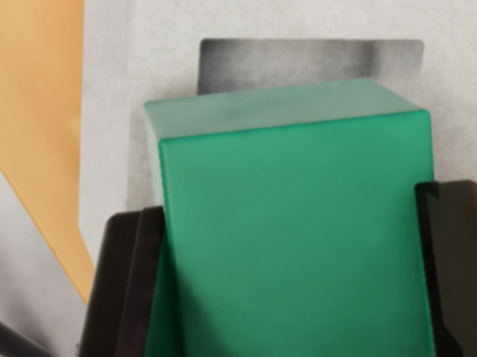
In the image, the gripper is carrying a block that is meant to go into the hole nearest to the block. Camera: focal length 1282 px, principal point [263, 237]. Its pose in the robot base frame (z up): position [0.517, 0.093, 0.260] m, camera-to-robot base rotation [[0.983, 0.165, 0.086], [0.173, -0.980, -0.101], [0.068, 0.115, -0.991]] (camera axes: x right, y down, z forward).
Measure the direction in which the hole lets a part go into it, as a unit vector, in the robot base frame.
[-0.26, 0.26, -0.93]

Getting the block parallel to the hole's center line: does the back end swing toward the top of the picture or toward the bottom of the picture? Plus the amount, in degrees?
Down, 11°

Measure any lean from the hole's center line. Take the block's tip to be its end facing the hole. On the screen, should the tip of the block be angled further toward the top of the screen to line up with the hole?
Yes

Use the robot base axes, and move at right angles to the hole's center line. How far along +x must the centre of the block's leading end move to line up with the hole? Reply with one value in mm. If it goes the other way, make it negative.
6

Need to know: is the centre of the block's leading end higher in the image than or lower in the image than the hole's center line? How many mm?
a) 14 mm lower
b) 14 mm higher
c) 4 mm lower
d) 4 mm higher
c

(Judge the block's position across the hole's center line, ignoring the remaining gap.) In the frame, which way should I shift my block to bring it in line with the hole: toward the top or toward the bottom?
top

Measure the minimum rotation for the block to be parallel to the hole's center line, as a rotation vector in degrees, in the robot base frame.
[9, 10, 0]

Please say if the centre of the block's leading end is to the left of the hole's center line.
Yes

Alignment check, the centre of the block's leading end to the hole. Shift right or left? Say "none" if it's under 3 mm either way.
Right

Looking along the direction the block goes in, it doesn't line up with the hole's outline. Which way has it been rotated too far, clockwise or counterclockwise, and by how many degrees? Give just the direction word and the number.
counterclockwise 8

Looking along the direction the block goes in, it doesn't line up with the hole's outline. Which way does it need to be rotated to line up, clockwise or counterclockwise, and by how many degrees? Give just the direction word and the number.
clockwise 8

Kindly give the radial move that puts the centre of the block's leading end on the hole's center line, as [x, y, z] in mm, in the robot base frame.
[5.7, 5.7, 0.0]

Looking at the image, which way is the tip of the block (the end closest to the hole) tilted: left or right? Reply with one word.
right

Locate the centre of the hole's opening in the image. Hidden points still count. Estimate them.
[304, 148]

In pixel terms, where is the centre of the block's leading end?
[267, 198]

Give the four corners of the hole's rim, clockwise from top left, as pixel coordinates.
[200, 37], [425, 39], [397, 246], [186, 255]

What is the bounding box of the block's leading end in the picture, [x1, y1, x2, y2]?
[142, 76, 385, 317]

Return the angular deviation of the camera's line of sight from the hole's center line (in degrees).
27°

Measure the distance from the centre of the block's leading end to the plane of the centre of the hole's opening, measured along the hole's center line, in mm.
5 mm

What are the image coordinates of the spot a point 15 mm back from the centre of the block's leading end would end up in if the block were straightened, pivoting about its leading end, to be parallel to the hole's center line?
[302, 244]

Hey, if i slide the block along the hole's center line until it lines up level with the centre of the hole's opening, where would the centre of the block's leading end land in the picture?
[256, 182]
